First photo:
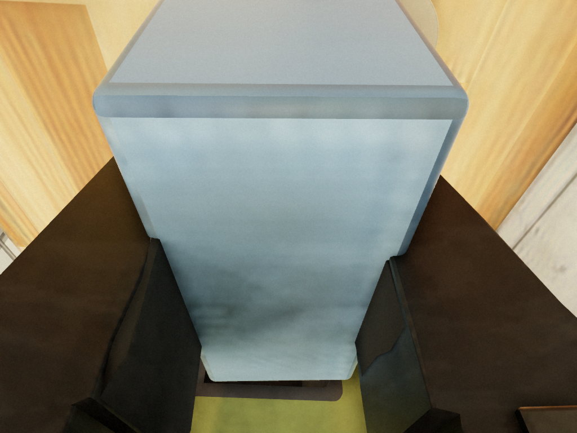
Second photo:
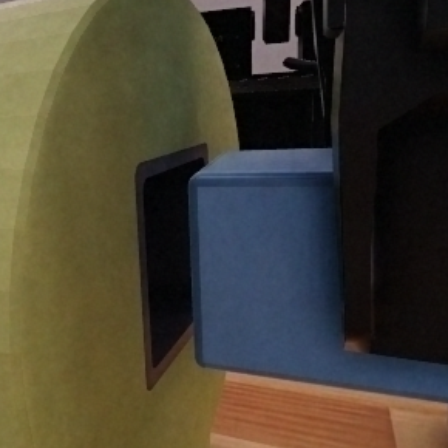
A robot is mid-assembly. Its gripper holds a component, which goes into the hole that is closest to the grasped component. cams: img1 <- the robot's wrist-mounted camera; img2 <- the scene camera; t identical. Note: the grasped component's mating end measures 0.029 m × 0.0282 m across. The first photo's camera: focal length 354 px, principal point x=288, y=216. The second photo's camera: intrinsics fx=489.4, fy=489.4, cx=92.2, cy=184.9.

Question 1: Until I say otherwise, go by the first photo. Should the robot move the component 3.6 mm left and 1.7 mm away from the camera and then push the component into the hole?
No. Swing the component's back end 6 degrees right, pivoting on its leading end. Then make that move, and push it straight in.
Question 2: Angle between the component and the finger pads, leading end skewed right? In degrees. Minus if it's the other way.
0
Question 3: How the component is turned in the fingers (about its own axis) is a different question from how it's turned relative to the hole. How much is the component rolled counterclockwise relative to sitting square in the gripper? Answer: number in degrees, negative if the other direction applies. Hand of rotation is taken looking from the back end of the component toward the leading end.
-1
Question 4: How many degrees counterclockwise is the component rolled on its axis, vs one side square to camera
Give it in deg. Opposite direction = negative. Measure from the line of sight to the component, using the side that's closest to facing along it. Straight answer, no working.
1
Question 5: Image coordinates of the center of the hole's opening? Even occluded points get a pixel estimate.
x=264, y=317
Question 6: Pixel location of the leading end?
x=280, y=315
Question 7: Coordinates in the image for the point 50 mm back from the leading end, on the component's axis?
x=283, y=115
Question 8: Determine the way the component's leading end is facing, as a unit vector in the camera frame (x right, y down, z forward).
[-0.02, 0.68, 0.73]
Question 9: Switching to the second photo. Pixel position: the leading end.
x=207, y=246
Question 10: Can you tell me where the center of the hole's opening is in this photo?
x=181, y=251
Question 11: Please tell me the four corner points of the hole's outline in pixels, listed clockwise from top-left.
x=142, y=179, x=204, y=156, x=209, y=301, x=152, y=372
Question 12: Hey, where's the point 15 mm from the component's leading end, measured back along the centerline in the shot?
x=306, y=252
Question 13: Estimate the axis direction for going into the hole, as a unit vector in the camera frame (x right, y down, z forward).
[-0.86, -0.02, 0.50]
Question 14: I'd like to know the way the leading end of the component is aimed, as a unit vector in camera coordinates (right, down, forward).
[-0.91, 0.00, 0.41]
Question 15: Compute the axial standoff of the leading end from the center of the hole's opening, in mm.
5.9 mm
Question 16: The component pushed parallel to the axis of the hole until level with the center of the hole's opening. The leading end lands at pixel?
x=174, y=243
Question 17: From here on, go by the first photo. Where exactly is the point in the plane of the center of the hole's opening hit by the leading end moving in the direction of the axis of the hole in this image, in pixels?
x=277, y=326
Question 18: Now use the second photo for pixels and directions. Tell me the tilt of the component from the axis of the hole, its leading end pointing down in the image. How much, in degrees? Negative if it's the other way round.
2
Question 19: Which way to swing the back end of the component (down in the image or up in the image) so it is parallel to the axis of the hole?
Down
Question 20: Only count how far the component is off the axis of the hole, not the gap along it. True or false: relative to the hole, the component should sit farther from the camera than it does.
True
